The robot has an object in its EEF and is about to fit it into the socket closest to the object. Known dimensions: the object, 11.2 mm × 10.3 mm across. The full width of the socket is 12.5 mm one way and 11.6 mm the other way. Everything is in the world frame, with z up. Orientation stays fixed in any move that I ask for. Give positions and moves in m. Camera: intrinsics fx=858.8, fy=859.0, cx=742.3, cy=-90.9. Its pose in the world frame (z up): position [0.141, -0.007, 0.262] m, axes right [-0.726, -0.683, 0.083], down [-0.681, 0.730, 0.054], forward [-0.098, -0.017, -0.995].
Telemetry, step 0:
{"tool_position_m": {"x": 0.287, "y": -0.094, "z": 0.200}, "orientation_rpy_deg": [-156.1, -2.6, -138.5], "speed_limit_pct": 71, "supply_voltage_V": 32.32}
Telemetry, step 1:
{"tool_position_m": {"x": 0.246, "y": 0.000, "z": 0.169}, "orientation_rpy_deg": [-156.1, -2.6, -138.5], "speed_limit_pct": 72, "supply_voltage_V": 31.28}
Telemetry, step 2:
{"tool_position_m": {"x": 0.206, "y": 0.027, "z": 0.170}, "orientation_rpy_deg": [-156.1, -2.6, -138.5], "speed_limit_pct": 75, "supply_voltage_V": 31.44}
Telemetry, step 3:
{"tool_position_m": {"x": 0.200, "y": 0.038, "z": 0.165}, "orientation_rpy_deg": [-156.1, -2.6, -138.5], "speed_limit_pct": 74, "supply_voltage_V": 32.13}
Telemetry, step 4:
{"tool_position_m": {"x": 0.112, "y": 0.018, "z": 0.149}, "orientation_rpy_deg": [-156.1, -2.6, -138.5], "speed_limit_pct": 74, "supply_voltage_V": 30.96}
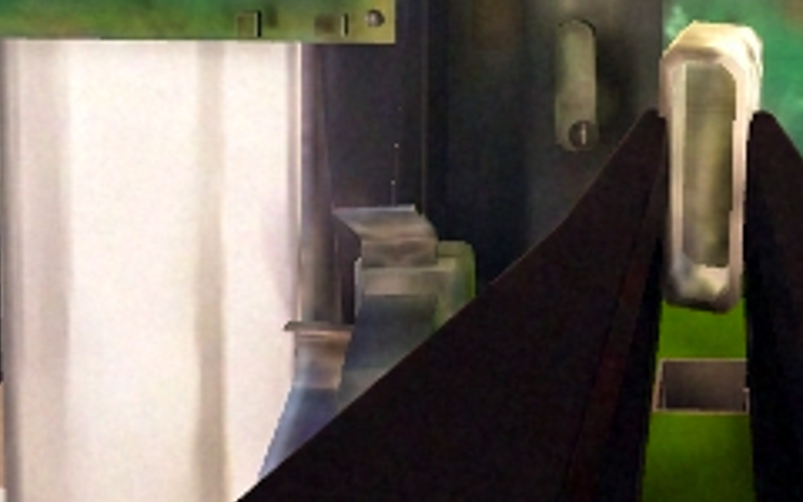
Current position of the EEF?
{"x": 0.112, "y": 0.018, "z": 0.149}

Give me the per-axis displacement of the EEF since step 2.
{"x": -0.094, "y": -0.009, "z": -0.021}

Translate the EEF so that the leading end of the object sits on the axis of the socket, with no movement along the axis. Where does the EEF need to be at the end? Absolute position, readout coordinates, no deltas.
{"x": 0.112, "y": 0.018, "z": 0.145}
